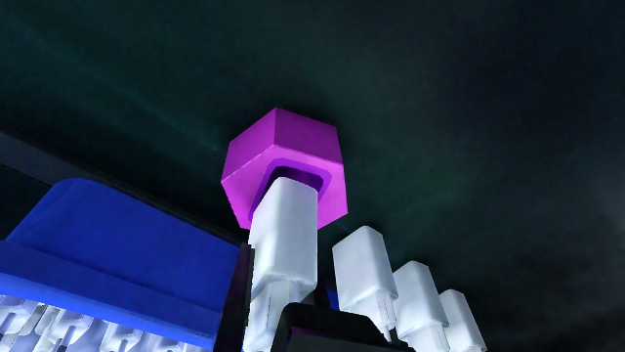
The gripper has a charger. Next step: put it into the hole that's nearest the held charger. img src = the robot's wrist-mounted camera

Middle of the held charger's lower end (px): (284,203)
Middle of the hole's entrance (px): (287,199)
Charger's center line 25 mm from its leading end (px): (280,241)
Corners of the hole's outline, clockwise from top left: (275,162), (327,177), (298,228), (252,218)
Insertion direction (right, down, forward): [-0.05, -0.65, 0.76]
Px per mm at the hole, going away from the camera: 1.3
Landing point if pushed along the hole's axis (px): (284,198)
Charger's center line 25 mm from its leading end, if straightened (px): (283,239)
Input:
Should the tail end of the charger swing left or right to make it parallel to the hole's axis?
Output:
Right
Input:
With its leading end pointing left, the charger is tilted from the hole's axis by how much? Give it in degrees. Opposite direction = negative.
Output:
-3.9
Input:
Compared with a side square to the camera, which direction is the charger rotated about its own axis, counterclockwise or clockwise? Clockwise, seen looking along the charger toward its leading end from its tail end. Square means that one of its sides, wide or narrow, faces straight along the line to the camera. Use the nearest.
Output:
Clockwise
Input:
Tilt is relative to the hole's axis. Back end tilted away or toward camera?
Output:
away
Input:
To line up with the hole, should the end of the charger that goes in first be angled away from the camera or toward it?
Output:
away
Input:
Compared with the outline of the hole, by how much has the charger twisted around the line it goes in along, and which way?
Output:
Clockwise, 6.2°.
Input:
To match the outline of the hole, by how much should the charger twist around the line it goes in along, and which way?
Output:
Anticlockwise, 6.2°.
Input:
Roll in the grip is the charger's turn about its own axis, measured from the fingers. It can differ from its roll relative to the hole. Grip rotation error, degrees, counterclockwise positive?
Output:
-7.6°
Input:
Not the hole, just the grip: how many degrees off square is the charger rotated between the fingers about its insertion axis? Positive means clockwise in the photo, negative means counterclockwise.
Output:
7.6°
